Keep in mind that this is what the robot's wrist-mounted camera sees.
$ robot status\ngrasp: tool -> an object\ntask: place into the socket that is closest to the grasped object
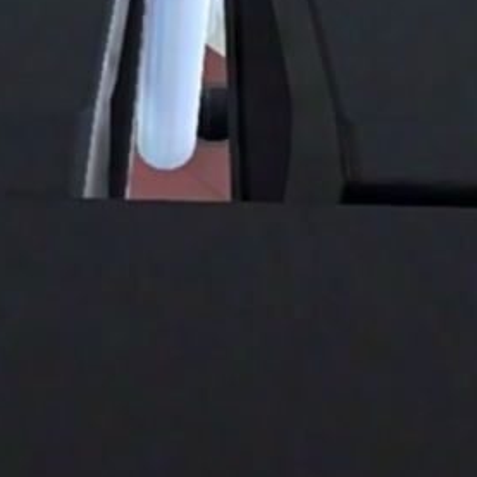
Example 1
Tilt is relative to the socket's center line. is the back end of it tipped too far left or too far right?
right
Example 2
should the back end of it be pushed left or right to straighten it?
left
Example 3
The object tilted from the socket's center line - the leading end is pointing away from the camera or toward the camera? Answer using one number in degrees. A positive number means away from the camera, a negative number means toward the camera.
4.7
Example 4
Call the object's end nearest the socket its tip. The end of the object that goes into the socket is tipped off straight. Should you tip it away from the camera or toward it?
toward
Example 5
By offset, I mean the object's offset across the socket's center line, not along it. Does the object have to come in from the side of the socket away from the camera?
No
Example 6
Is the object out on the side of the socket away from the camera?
No
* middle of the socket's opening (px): [215, 113]
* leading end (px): [165, 145]
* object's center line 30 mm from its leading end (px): [174, 23]
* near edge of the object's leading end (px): [166, 171]
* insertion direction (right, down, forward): [-0.01, 0.70, 0.72]
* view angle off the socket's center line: 34.3°
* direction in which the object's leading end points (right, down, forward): [-0.08, 0.64, 0.77]
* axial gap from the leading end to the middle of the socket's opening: 3 mm
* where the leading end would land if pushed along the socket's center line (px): [166, 158]
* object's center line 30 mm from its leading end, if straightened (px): [158, 6]
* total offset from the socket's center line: 10 mm
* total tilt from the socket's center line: 5.9°
